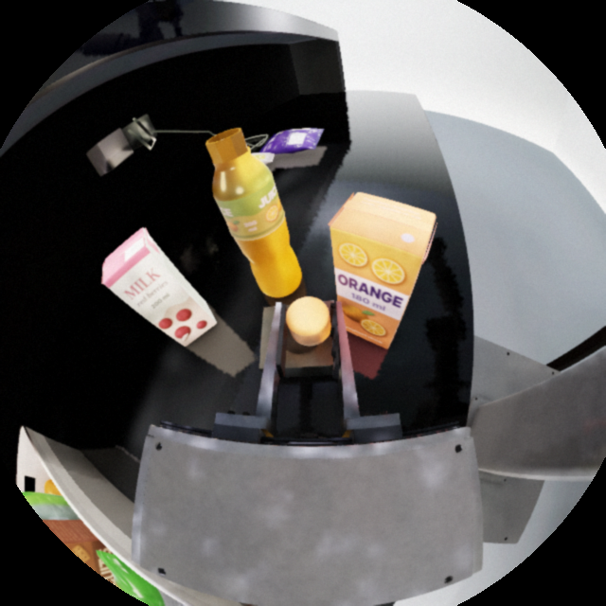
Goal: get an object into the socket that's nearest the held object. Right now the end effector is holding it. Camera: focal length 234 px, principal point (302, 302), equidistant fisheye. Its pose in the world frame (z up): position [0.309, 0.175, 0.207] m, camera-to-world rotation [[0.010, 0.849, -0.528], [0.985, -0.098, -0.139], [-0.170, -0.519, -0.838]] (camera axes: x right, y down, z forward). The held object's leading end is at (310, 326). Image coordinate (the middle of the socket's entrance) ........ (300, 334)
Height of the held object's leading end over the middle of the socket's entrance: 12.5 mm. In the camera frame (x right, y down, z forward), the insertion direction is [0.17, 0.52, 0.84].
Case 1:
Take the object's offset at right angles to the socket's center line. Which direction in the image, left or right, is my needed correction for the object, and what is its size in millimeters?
Left, 9.5 mm
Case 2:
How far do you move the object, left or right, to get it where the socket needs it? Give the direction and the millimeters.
9.5 mm left
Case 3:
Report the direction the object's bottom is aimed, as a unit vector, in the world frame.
[-0.05, -0.01, -1.00]
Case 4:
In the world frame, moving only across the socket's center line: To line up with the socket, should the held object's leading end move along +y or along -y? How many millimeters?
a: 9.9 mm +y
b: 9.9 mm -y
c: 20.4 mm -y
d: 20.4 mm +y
b
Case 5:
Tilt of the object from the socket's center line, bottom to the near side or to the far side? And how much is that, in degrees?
Far side, 3.1°
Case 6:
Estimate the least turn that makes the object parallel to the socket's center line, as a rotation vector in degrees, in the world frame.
[1, -3, 0]
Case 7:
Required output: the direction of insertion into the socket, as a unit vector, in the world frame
[0.00, 0.00, -1.00]
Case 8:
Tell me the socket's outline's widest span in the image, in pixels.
43 px
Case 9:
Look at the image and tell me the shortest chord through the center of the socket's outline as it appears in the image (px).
38 px
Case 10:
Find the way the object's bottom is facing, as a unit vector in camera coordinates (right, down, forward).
[0.16, 0.47, 0.87]
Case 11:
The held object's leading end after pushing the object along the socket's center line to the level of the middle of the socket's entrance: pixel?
(312, 332)
